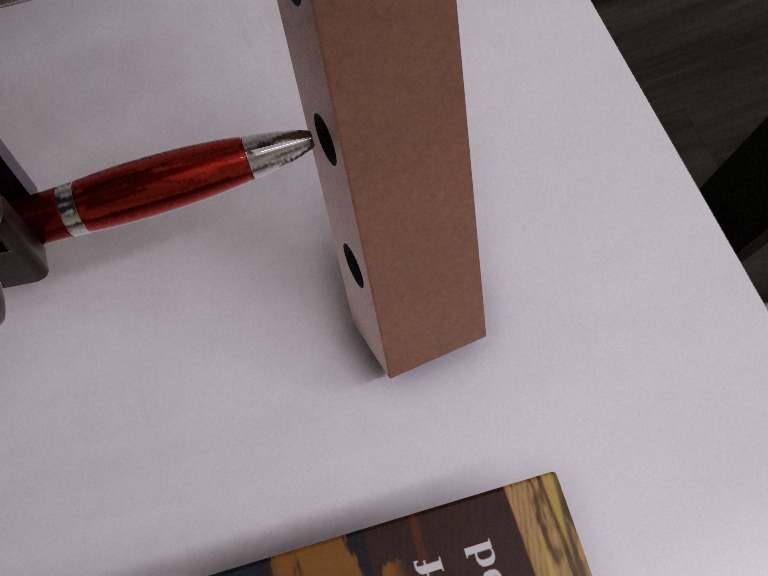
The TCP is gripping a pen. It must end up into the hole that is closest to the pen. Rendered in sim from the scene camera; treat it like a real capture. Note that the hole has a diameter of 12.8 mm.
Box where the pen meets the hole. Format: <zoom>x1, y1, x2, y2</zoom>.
<zoom>90, 50, 380, 340</zoom>
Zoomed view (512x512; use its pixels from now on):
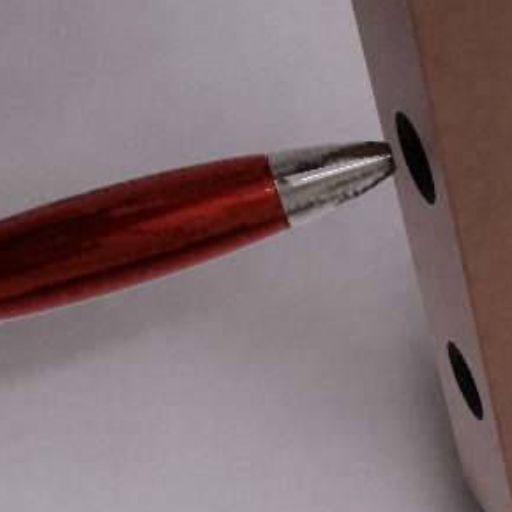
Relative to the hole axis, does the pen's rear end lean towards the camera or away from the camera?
Away
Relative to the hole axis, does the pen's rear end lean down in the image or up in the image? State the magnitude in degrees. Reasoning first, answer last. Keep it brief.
Leading end at x=393, y=156
50 mm back along its center line: x=12, y=271
If it were straight, that would be at x=9, y=297
The difference has a component of 23.8 px up in the image
At about 8.33 px/mm, that's 23.8 / 8.33 = 2.9 mm
Its rear end leans asin(2.9 / 50) = 3° that way, so its leading end points down in the image
=> Up, 3 degrees
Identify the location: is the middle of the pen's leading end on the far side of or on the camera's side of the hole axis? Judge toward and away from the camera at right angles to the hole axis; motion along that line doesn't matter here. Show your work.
Leading end at x=393, y=156, hole at x=415, y=158
Gap along the axis ≈ 3.1 mm
Pushed straight in, it lands at x=415, y=148
Its miss has a component of 3.9 px towards the camera
Scale that way ≈ 1.69 px/mm
Offset = 3.9 / 1.69 = 2.3 mm
=> Camera's side
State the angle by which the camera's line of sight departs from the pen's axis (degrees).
89 degrees
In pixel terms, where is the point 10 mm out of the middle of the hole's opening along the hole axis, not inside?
x=343, y=184
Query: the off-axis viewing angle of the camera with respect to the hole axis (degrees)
78 degrees
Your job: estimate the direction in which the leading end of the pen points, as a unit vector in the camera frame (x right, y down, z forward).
[0.95, -0.30, 0.04]
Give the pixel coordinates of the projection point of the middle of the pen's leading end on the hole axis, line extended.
x=393, y=166
